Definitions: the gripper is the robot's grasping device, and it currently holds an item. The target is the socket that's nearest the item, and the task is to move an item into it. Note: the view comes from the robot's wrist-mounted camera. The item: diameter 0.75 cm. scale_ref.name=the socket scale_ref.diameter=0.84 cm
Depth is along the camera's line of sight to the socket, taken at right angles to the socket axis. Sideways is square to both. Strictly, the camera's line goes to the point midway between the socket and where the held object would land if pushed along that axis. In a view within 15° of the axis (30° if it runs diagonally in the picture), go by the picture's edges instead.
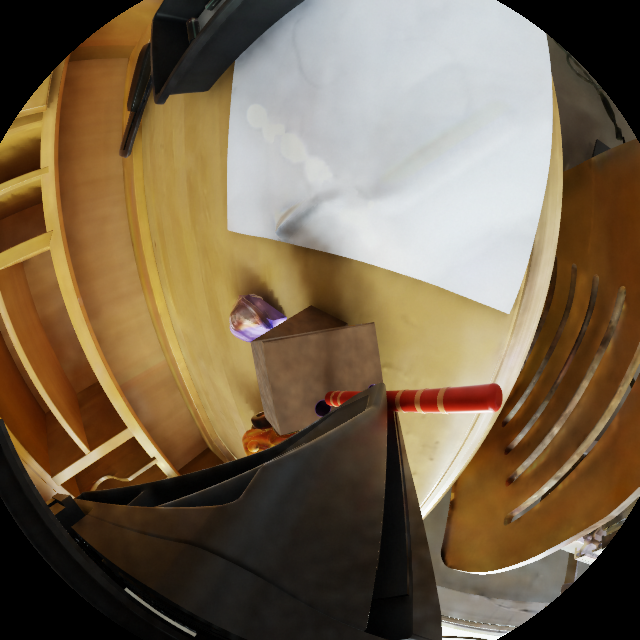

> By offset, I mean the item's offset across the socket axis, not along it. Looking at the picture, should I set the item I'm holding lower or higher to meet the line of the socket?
lower

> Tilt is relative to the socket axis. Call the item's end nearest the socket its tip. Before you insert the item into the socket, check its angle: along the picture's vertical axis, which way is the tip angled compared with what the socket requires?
Down
